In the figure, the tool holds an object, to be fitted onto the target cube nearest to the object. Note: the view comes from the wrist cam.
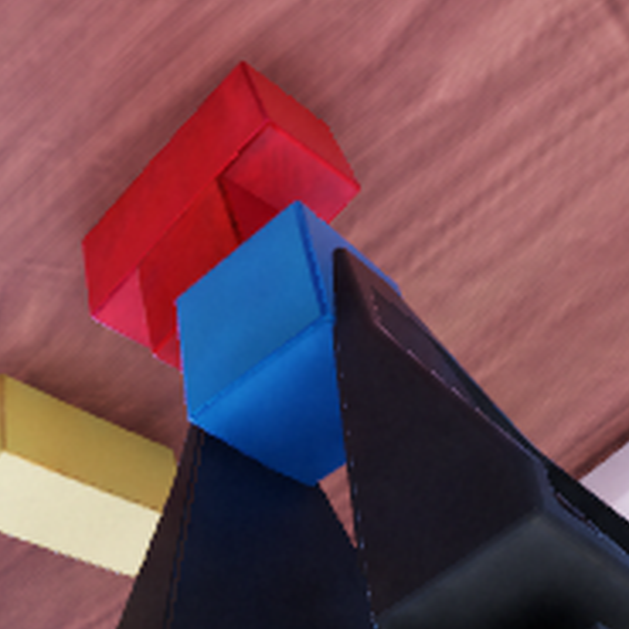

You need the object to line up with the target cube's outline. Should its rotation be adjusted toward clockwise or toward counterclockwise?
It should be adjusted toward counterclockwise.
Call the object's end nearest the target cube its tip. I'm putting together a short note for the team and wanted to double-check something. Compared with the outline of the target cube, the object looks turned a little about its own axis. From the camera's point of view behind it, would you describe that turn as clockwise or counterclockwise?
Clockwise
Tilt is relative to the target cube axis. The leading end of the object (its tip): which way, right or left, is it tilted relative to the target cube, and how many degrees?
Right, 5°
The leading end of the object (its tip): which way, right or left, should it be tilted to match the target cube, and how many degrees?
Left, 5°
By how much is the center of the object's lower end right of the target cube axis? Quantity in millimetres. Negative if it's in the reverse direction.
8.4
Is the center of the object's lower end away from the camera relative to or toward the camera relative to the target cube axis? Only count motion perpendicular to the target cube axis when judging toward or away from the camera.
Toward
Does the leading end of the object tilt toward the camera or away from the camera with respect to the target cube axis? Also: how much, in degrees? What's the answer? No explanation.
Toward, 1°
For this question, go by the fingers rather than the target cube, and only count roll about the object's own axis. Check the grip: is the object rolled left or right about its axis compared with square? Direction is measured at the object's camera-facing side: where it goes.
Right
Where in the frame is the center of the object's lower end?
(287, 290)
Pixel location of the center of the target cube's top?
(256, 338)
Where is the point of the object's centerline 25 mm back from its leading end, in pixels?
(311, 393)
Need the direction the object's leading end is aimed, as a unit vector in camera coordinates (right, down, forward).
[-0.25, -0.58, 0.77]
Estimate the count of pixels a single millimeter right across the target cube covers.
5.2
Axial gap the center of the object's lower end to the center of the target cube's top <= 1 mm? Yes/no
No
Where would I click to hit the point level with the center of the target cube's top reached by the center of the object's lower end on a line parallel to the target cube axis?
(279, 268)
